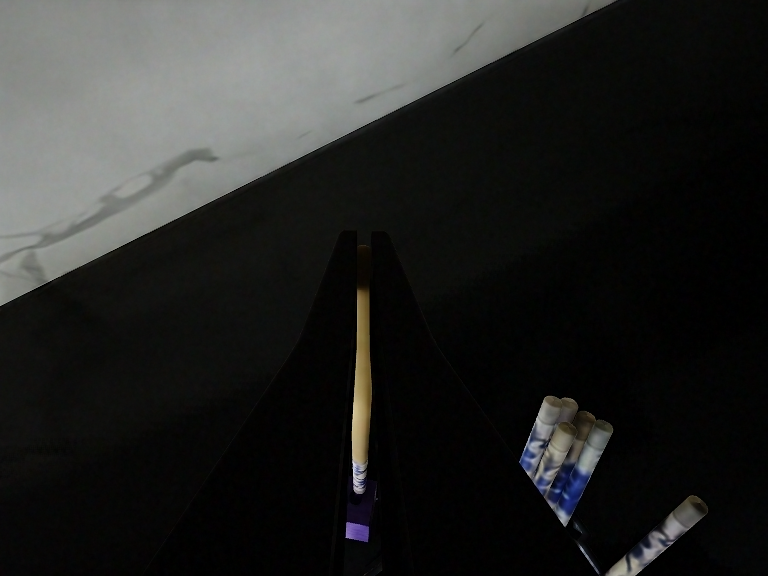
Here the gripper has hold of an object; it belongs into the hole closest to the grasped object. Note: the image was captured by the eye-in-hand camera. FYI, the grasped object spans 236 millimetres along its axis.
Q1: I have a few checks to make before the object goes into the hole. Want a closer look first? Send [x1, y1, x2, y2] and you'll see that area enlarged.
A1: [300, 440, 400, 540]
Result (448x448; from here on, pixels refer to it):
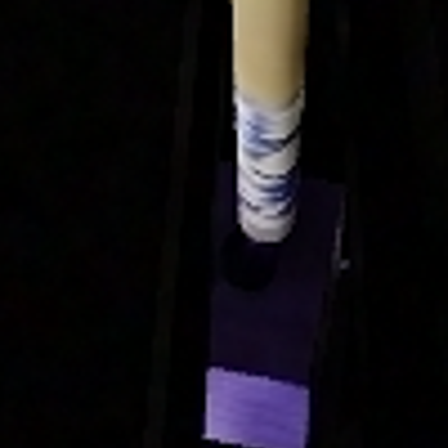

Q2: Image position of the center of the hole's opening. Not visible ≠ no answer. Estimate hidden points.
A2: (249, 258)

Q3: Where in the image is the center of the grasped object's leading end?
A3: (267, 214)

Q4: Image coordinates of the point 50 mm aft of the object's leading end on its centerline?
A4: (269, 125)

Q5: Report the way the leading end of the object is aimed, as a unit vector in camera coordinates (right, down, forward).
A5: [-0.04, 0.53, 0.85]

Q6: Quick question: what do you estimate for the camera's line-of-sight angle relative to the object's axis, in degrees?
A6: 11°

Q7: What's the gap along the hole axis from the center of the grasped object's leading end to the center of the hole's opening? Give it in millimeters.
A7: Can't tell exactly when looking along the axis: probably 0 to 11 mm. A look from the side would help.

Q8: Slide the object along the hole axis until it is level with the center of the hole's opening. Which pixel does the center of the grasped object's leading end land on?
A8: (267, 219)

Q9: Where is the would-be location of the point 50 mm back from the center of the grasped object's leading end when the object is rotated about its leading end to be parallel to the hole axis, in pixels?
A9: (266, 86)

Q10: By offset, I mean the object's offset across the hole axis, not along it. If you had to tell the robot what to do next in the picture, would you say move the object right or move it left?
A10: I'd say move it left.

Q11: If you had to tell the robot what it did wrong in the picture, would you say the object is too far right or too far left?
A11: I'd say it's too far right.

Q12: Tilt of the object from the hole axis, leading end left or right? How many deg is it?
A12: 0°

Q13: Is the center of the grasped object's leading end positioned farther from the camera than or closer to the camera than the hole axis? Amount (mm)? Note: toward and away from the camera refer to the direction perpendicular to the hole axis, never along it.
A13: farther, 5 mm

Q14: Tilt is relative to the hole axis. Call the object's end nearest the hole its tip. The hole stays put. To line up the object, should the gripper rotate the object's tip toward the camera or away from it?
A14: Rotate the tip 5° toward the camera.
